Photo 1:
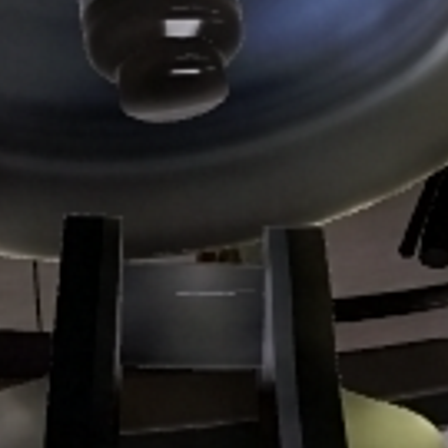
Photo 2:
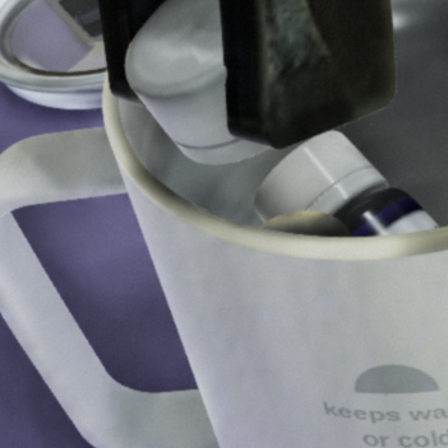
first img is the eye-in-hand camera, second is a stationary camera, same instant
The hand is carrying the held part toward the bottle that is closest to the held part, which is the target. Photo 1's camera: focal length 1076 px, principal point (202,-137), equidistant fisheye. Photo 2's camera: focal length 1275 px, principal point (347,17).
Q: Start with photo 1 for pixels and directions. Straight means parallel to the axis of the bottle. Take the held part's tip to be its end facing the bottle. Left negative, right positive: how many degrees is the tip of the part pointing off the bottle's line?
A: 11°
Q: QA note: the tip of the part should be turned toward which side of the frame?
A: Left
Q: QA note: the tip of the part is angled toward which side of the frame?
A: Right
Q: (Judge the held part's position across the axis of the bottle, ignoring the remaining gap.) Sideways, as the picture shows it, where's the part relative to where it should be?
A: Too far left
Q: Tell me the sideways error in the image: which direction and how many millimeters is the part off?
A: Left, 1.5 mm
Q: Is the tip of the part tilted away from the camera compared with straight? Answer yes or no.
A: no
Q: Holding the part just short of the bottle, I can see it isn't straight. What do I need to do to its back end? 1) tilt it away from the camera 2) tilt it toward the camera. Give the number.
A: 2
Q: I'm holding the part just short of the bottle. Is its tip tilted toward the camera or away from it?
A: Toward the camera.
